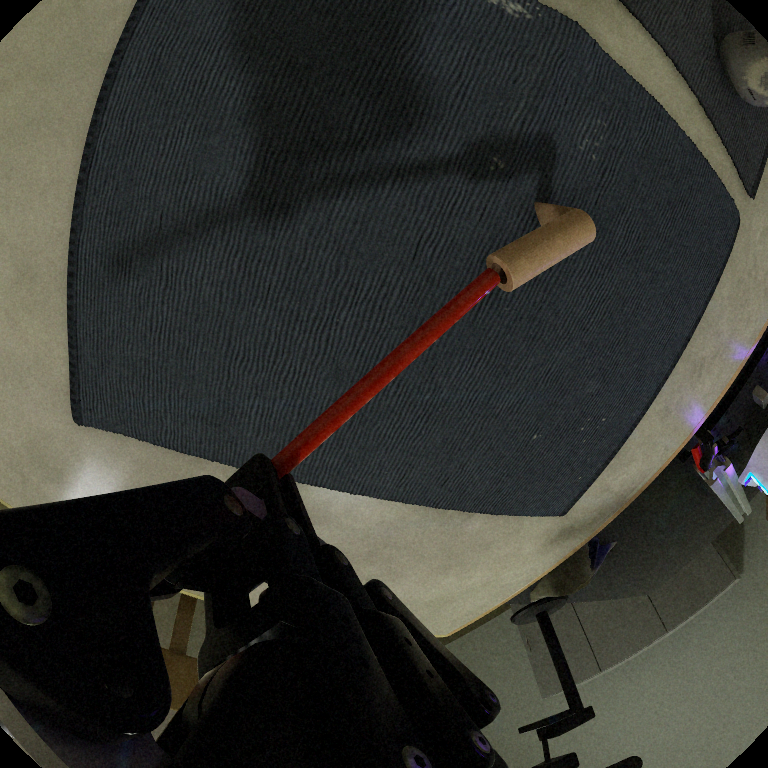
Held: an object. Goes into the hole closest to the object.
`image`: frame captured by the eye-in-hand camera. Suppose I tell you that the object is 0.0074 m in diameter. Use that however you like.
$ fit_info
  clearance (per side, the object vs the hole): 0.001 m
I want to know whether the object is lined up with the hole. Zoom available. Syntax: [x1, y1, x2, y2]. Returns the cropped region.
[430, 220, 530, 320]
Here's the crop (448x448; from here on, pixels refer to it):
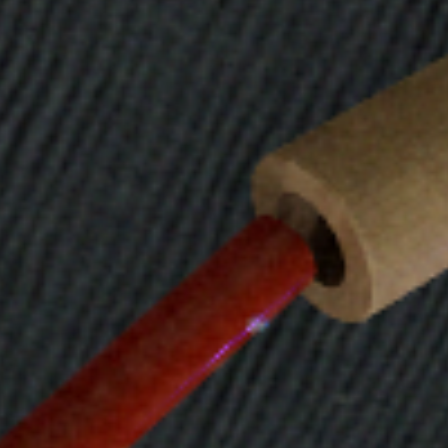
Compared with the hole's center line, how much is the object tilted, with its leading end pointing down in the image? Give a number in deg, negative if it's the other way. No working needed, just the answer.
-9
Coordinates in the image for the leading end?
x=283, y=249
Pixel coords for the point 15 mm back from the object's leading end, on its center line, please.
x=169, y=350
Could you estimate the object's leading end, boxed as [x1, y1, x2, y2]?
[250, 214, 316, 285]
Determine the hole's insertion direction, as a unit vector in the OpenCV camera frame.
[0.84, -0.54, 0.02]
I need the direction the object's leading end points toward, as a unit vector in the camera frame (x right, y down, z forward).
[0.74, -0.66, 0.13]
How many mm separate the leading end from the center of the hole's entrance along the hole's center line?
2.6 mm
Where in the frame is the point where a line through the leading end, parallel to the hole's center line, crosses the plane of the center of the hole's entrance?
x=305, y=236
